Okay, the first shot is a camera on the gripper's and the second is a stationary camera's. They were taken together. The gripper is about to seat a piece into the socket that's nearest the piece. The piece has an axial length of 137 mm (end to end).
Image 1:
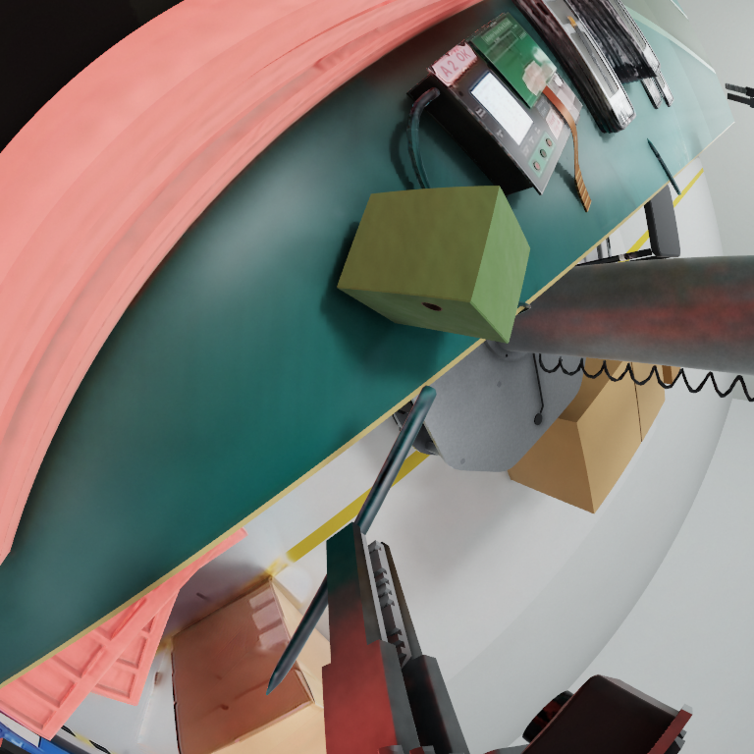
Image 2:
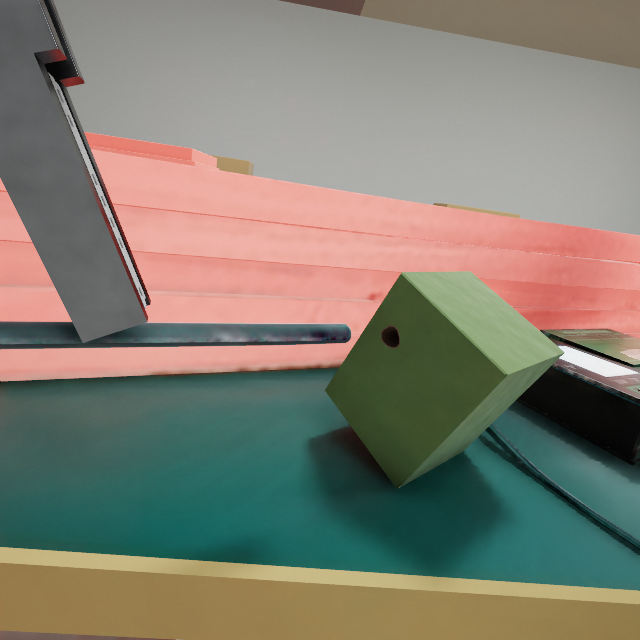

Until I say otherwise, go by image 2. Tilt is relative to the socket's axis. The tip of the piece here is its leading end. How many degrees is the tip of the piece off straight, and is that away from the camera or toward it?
10°, toward the camera
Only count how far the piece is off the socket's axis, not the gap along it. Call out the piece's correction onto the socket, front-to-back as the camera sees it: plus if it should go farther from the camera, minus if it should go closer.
+7.7 mm
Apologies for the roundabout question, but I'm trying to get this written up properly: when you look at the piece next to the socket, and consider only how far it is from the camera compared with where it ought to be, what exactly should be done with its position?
Move it farther from the camera
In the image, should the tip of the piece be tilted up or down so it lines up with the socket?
up
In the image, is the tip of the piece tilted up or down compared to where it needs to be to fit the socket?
down
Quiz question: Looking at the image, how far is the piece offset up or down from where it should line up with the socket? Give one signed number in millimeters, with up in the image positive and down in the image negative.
+3.4 mm
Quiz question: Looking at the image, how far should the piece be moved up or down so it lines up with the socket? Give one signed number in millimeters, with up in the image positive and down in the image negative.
-3.4 mm
